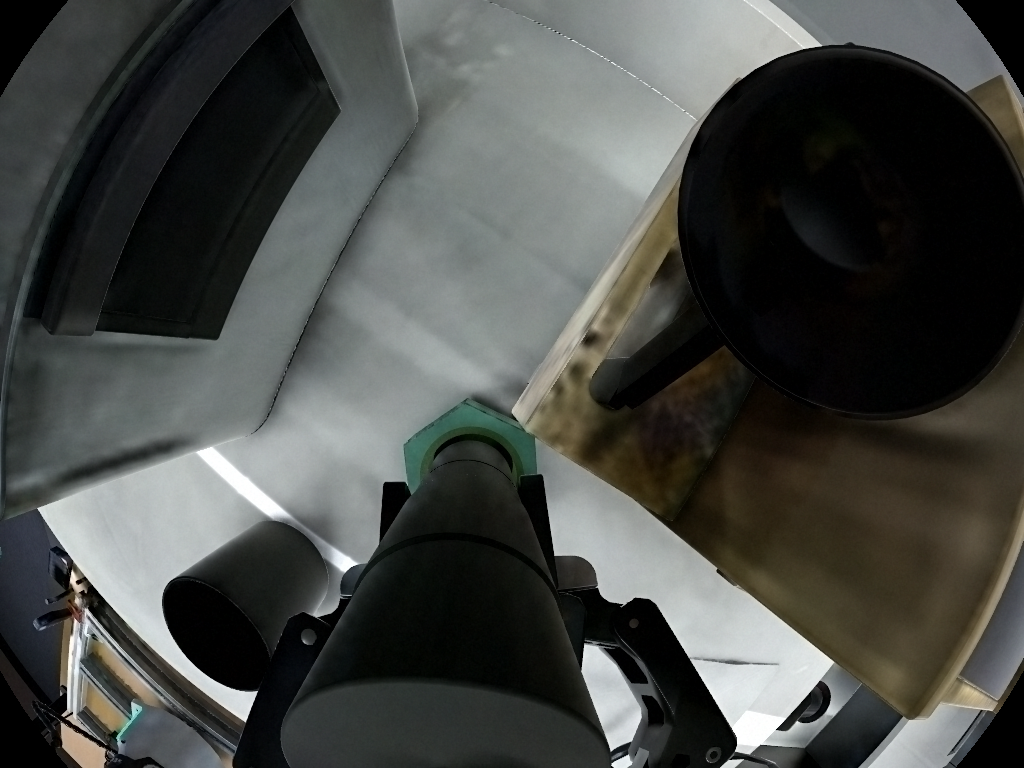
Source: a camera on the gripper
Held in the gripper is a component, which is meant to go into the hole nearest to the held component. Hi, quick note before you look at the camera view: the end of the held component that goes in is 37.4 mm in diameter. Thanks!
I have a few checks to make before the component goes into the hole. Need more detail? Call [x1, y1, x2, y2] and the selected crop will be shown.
[270, 340, 620, 690]
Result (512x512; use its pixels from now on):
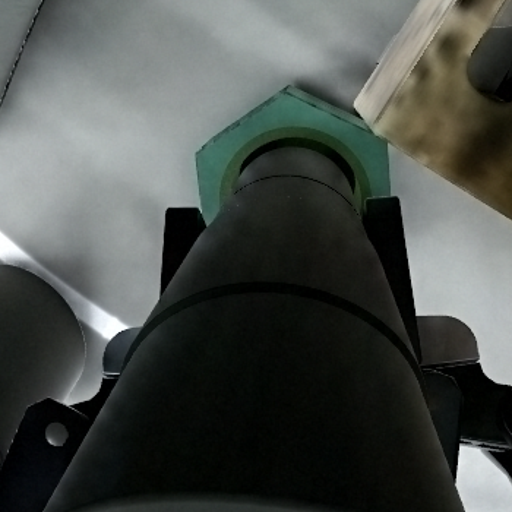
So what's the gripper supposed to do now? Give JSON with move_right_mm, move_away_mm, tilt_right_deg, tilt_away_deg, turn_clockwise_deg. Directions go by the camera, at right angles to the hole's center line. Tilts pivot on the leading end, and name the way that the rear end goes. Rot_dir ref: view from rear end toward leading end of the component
{"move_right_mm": 0.6, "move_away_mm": -1.0, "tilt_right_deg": 0, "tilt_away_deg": 2, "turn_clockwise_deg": 0}
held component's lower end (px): (293, 206)
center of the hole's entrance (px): (295, 201)
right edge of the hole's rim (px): (360, 207)
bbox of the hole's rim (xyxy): [229, 137, 361, 263]
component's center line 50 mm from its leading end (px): (287, 259)
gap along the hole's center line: 2 mm
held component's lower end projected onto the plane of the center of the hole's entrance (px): (293, 204)
